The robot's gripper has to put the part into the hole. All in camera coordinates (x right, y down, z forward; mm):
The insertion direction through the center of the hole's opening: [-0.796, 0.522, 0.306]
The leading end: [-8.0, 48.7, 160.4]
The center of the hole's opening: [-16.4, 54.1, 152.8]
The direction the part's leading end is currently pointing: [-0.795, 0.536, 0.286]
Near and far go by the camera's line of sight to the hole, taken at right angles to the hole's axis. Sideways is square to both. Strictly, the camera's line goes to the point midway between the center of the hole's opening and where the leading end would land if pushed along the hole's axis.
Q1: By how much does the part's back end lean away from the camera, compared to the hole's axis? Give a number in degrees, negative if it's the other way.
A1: 1
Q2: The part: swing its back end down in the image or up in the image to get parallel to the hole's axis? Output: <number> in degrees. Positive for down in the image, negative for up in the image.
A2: 1
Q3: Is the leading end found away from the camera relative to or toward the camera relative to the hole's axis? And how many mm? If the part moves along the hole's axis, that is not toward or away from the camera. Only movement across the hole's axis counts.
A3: Away, 10 mm
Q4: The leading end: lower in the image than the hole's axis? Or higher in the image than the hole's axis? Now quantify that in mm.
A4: Higher, 2 mm
